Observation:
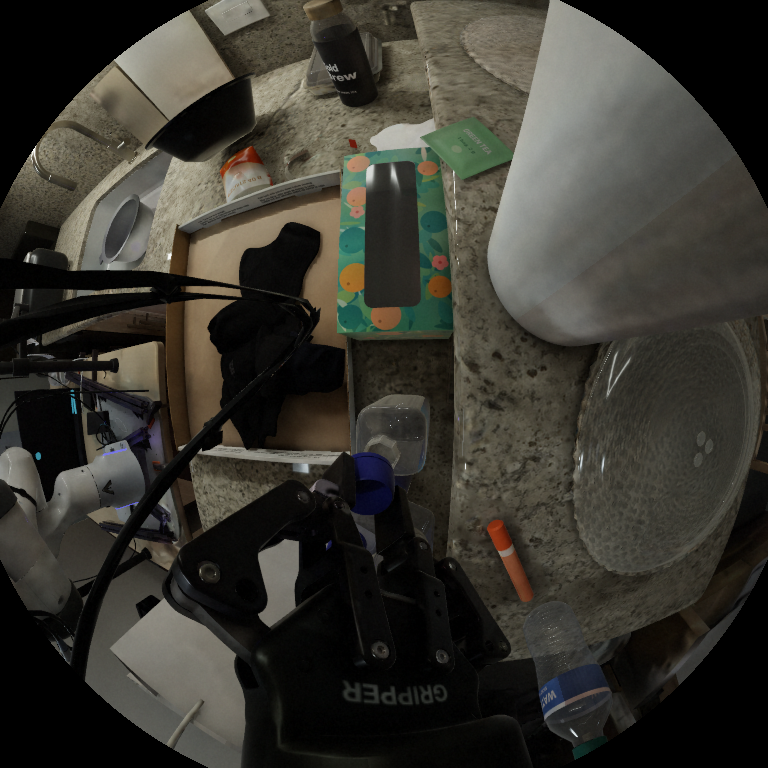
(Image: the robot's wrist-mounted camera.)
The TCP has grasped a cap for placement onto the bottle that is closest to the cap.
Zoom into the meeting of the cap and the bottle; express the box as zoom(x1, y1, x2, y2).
zoom(320, 400, 440, 520)
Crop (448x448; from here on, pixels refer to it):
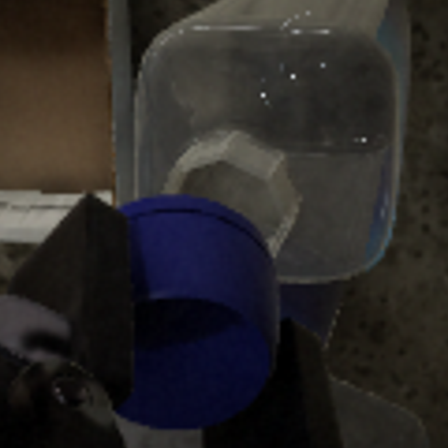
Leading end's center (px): x=172, y=276
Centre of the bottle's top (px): x=220, y=219
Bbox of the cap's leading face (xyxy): [69, 191, 274, 353]
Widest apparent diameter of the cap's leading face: 205 px
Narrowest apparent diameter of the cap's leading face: 161 px
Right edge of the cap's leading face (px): x=275, y=267
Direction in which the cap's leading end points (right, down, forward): [-0.09, -0.32, 0.94]
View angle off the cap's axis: 37°
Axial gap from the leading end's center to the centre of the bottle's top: 36.5 mm
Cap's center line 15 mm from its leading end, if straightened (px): x=147, y=312
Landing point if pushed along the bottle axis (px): x=219, y=208
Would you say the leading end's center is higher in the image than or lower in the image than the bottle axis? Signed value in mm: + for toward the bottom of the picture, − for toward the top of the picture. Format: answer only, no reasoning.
-2.1
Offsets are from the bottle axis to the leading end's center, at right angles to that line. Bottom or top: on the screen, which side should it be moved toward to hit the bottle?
bottom
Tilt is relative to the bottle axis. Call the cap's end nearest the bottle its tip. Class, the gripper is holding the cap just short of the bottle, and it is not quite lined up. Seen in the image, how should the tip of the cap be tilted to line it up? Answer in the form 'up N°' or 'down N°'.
down 16°
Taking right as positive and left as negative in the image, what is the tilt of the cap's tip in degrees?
-15°
